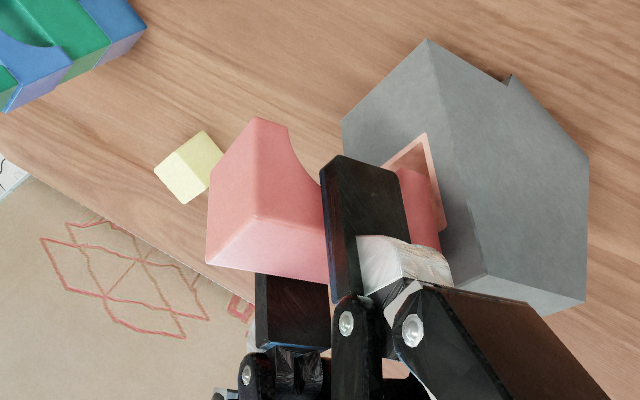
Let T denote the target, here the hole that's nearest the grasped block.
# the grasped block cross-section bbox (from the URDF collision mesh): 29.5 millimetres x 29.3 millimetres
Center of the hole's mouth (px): (396, 203)
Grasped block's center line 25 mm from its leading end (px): (338, 218)
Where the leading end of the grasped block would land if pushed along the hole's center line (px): (405, 236)
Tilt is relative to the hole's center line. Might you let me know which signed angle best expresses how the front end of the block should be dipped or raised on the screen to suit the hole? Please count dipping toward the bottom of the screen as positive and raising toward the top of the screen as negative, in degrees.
+2°
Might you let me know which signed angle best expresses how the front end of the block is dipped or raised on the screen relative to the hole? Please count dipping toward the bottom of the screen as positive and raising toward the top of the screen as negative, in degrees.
-2°
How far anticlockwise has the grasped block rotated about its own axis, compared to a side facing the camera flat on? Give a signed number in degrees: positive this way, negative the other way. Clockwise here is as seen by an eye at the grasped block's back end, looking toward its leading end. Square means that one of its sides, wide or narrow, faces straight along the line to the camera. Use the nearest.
+34
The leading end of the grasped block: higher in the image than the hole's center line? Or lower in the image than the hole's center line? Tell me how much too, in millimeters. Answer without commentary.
9 mm lower
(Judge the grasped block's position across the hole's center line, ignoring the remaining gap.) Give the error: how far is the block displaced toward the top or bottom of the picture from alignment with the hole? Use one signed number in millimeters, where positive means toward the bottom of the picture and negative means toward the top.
+9 mm
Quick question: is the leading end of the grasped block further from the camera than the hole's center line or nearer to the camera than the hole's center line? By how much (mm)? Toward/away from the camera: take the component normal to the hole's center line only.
9 mm nearer
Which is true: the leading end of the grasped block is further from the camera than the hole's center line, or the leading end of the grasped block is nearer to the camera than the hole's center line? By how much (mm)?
9 mm nearer
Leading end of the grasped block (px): (402, 235)
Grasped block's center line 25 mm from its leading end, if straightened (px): (339, 216)
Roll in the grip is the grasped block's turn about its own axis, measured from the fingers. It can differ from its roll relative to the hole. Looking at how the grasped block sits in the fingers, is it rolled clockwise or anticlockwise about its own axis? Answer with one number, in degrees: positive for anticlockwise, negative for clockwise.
-1
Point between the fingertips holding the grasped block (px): (320, 200)
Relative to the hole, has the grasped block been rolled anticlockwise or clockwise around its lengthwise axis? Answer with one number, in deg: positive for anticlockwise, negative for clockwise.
-1
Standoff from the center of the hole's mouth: 1 mm
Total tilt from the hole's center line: 2°
